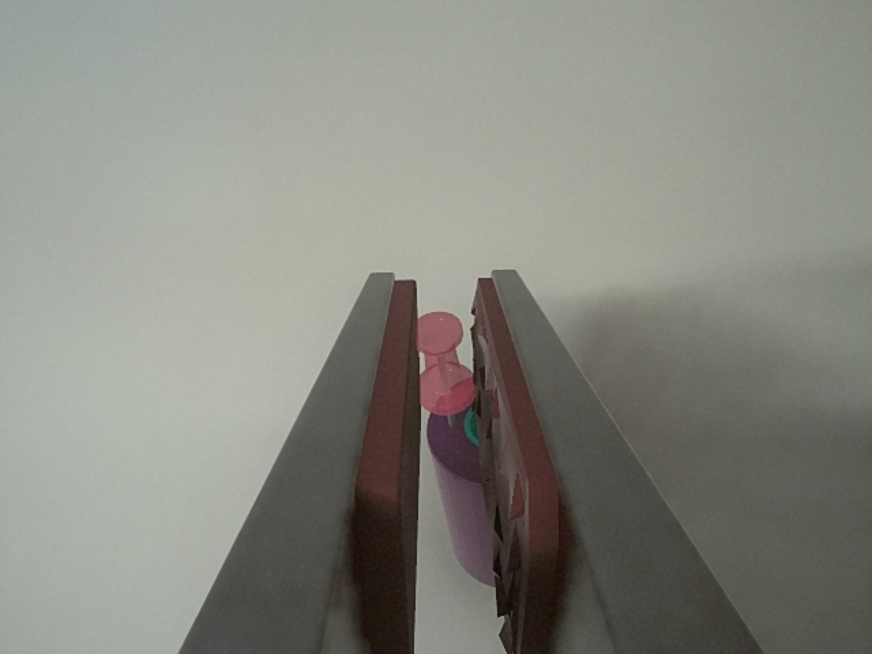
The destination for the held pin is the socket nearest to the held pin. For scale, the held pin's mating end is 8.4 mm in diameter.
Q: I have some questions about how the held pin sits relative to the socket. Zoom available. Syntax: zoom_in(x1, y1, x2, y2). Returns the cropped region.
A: zoom_in(250, 270, 540, 560)
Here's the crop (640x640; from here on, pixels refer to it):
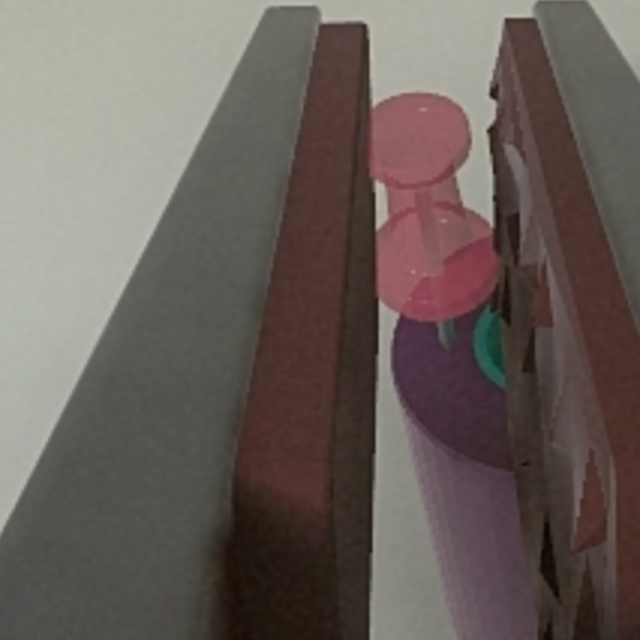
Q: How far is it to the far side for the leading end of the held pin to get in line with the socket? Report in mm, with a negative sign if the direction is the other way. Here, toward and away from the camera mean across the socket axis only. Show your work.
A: Leading end at (451, 358), socket at (548, 337)
Gap along the axis ≈ 2.5 mm
Pushed straight in, it lands at (454, 379)
Its miss has a component of 30.7 px to the near side
Scale that way ≈ 10.62 px/mm
Offset = 30.7 / 10.62 = 2.9 mm
Answer: 2.9
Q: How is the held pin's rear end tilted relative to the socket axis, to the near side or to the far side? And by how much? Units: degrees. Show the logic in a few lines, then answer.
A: Leading end at (451, 358)
20 mm back along its center line: (418, 171)
If it were straight, that would be at (415, 155)
The difference has a component of 15.0 px to the near side
At about 10.8 px/mm, that's 15.0 / 10.8 = 1.4 mm
Its rear end leans asin(1.4 / 20) = 4° that way, so its leading end points to the far side
Answer: Near side, 4°
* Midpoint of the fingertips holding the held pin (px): (429, 168)
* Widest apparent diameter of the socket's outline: 126 px
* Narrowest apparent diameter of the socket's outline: 99 px
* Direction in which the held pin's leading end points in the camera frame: [0.12, 0.71, 0.69]
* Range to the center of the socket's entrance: 9.2 cm
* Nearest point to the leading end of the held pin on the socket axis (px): (546, 315)
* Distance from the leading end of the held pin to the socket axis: 7.9 mm
